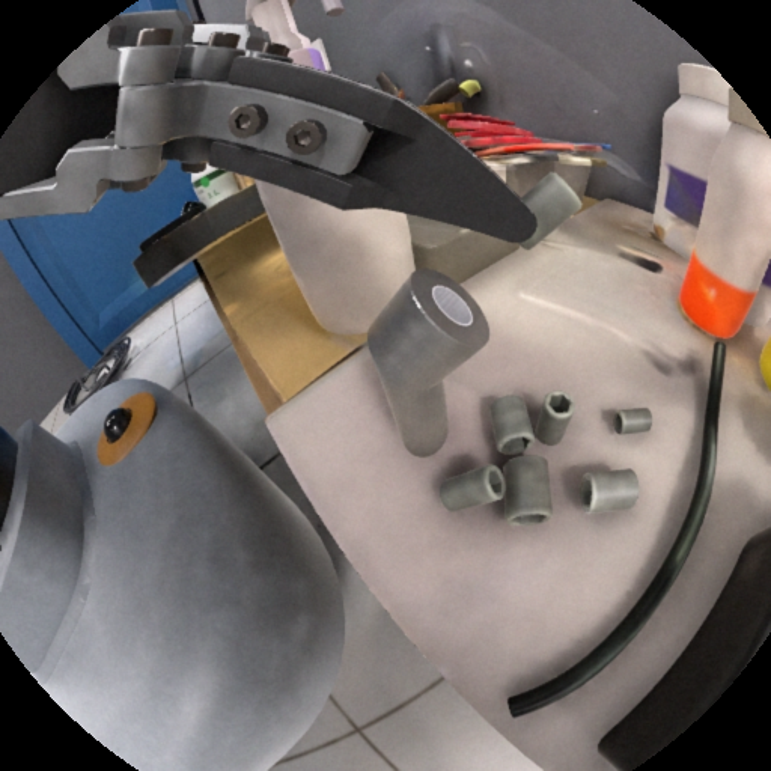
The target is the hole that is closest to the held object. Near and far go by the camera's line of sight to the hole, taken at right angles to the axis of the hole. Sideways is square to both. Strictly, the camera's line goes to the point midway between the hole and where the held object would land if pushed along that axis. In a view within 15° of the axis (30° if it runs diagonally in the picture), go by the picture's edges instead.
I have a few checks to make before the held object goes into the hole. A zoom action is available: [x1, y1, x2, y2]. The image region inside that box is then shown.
[360, 110, 620, 370]
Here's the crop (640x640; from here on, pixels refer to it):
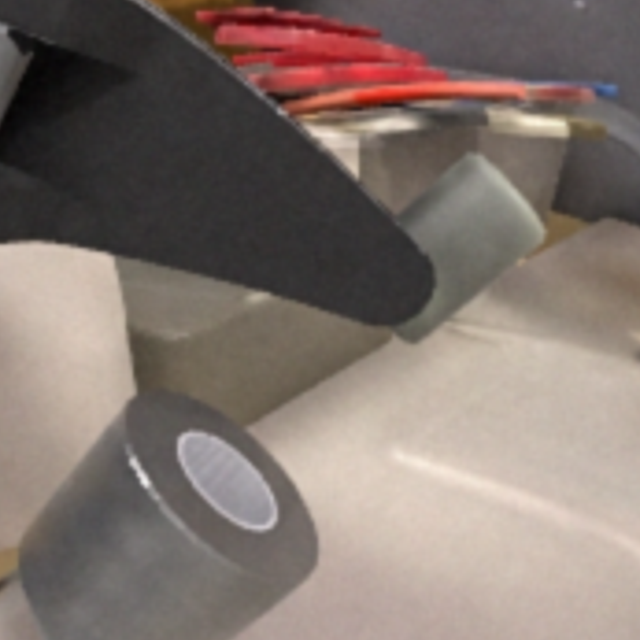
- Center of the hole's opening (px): [228, 479]
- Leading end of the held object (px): [376, 307]
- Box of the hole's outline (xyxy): [181, 435, 272, 525]
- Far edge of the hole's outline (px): [245, 461]
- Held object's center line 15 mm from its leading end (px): [498, 203]
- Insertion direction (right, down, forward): [-0.51, 0.49, 0.71]
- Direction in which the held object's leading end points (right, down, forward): [-0.59, 0.46, 0.67]
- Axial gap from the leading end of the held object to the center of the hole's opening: 24.2 mm
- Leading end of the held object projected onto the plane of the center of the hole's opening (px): [212, 473]
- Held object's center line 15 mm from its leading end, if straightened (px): [489, 193]
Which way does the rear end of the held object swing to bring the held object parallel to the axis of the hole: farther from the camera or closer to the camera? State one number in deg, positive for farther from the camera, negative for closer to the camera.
-3
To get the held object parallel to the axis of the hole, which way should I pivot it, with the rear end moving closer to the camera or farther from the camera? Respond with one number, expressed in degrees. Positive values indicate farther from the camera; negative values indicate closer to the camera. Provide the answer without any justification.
-3
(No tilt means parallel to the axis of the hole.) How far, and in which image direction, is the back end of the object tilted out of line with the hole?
4° to the right
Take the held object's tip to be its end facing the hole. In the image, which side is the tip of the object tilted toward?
Left
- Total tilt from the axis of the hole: 5 degrees
